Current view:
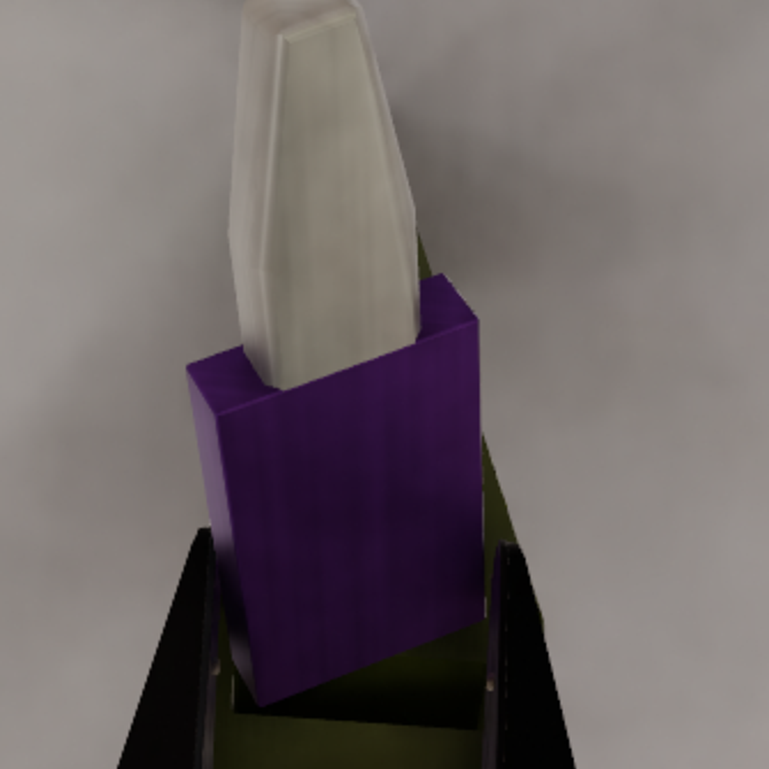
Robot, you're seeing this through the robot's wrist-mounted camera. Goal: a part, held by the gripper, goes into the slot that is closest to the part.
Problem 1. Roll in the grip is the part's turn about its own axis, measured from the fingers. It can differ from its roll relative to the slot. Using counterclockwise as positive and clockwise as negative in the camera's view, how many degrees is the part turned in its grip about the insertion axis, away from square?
+27°
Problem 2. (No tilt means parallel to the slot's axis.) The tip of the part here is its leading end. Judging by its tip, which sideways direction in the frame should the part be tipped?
Left
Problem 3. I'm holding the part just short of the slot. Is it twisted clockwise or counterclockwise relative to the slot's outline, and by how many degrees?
Counterclockwise, 26 degrees.
